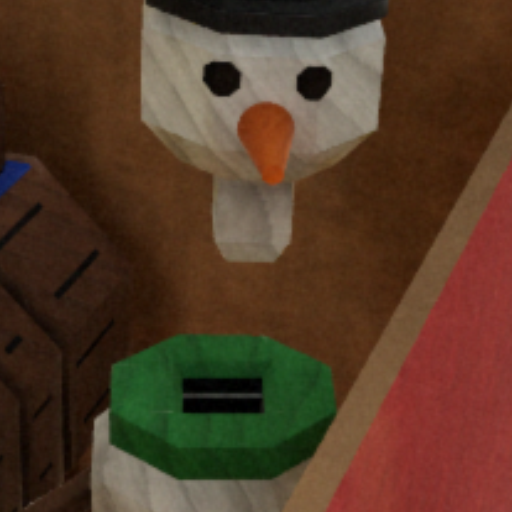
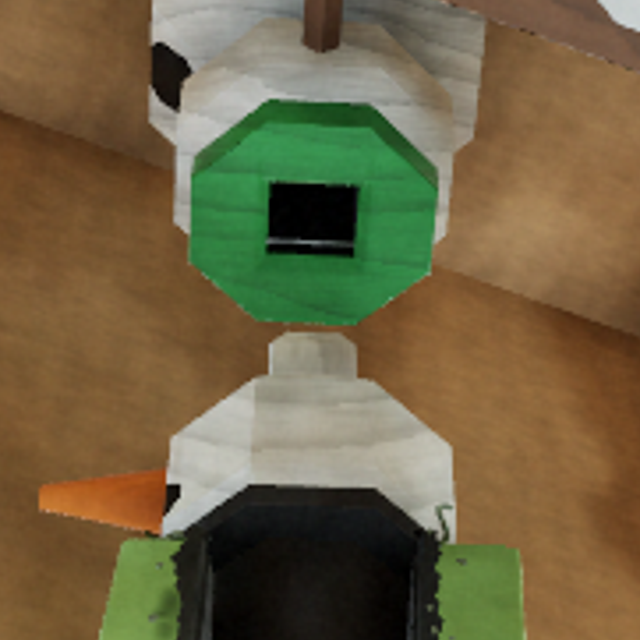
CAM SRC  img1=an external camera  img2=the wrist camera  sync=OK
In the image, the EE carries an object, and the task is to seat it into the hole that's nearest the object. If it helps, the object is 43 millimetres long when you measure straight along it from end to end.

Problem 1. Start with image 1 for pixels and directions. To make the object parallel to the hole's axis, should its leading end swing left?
no
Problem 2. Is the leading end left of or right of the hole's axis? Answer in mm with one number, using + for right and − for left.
2
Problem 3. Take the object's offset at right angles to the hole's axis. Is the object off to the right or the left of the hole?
It's off to the right.
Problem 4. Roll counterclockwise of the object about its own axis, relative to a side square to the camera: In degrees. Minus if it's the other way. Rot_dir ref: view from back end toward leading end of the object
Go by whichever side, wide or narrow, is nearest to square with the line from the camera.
4
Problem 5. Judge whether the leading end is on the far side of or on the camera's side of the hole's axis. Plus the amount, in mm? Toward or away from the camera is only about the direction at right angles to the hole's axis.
0 mm
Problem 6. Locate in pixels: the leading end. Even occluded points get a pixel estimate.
[249, 251]
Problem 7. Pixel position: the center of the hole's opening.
[223, 387]
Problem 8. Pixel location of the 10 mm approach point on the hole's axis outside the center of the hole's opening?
[225, 308]
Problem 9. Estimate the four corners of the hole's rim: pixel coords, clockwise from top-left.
[176, 364], [267, 364], [271, 410], [177, 410]
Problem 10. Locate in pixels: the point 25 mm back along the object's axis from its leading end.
[262, 33]
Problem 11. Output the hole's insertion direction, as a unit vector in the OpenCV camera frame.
[-0.08, 0.87, 0.48]
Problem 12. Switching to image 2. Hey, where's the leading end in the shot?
[312, 353]
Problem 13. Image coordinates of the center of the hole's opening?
[312, 227]
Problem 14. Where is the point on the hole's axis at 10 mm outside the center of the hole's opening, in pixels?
[311, 288]
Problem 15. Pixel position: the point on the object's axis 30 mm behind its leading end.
[306, 601]
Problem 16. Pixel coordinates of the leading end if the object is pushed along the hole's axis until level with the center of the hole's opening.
[314, 247]
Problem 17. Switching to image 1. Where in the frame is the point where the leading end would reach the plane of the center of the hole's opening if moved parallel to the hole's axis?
[245, 385]
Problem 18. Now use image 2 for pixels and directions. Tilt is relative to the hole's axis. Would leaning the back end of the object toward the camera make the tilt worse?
No
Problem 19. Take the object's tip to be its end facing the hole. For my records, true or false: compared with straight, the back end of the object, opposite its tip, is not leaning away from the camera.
False
